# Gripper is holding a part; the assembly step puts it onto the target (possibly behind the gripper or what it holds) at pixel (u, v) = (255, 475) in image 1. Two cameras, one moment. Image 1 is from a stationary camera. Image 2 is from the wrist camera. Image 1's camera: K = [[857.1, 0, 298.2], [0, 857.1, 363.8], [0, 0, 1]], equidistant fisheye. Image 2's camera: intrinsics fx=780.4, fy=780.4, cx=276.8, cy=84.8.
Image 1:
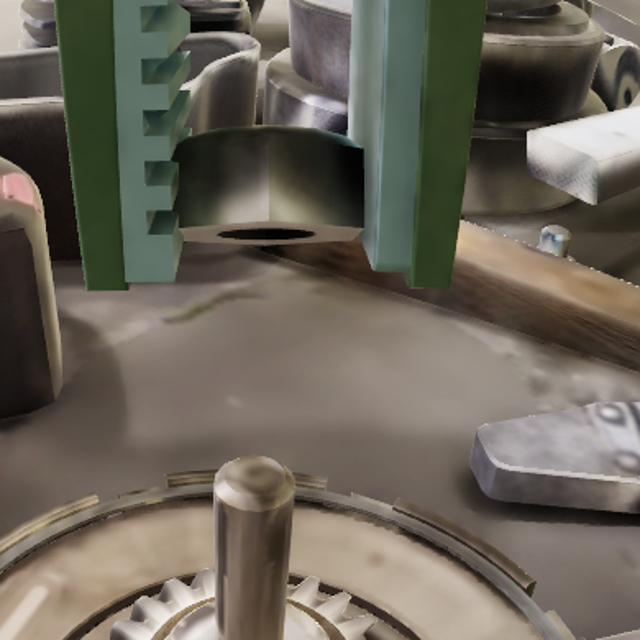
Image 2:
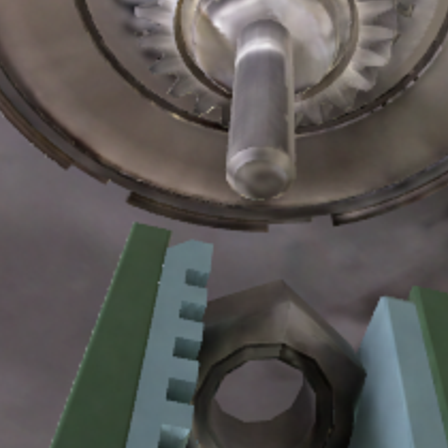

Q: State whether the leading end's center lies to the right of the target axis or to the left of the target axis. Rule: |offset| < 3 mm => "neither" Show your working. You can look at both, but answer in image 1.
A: Leading end at (266, 234), target at (255, 475)
Gap along the axis ≈ 29.2 mm
Pushed straight on, it lands at (256, 474)
Its miss has a component of 1.7 px to the right
Scale that way ≈ 9.03 px/mm
Offset = 1.7 / 9.03 = 0.2 mm
Final answer: neither
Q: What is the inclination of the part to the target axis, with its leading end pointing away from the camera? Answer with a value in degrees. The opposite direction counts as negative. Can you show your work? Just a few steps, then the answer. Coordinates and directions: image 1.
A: If it were straight, the part would be seen about 64° from end-on
It's seen about 97° from end-on
Its rear end leans 97 - 64 = 33° further from the camera, so its leading end points nearer to the camera
Final answer: -33
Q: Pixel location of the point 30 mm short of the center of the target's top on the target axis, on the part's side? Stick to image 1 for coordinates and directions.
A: (265, 228)
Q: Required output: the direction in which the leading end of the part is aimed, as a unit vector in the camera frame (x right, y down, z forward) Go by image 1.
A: [0.01, 1.00, 0.04]
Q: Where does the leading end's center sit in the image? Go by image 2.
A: (256, 375)
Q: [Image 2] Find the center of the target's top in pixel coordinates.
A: (260, 180)
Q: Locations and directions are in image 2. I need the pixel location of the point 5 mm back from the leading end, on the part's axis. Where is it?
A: (261, 397)
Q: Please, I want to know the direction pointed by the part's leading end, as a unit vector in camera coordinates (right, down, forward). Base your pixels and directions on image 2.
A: [-0.11, -0.03, 0.99]
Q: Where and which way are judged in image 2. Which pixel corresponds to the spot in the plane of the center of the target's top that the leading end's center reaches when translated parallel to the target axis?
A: (262, 179)
